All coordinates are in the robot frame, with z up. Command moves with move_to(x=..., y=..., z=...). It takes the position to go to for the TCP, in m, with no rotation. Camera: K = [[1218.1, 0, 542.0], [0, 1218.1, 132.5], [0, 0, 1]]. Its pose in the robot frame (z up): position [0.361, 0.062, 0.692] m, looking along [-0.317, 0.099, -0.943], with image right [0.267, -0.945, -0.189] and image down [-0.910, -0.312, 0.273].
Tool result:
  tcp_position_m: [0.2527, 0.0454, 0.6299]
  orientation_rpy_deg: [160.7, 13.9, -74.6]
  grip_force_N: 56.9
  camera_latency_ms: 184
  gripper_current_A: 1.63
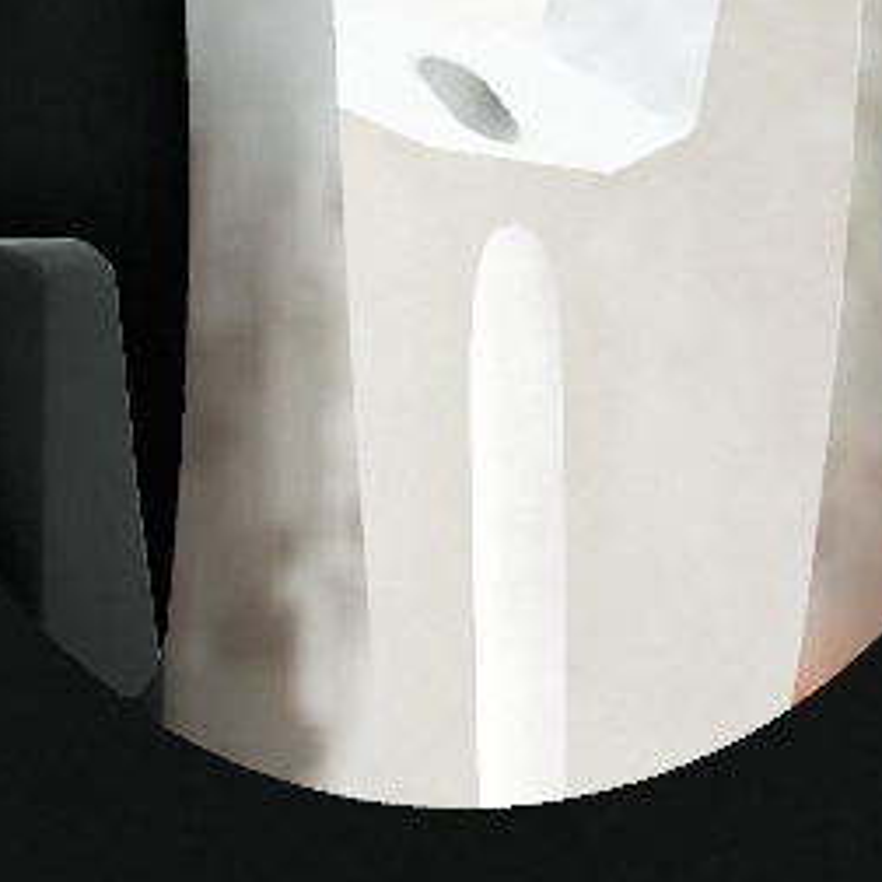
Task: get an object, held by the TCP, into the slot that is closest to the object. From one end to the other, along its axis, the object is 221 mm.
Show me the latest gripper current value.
1.63 A
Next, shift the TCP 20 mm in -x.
move_to(x=0.2327, y=0.0454, z=0.6299)
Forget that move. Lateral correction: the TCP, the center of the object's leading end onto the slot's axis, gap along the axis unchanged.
move_to(x=0.2584, y=0.0506, z=0.6397)
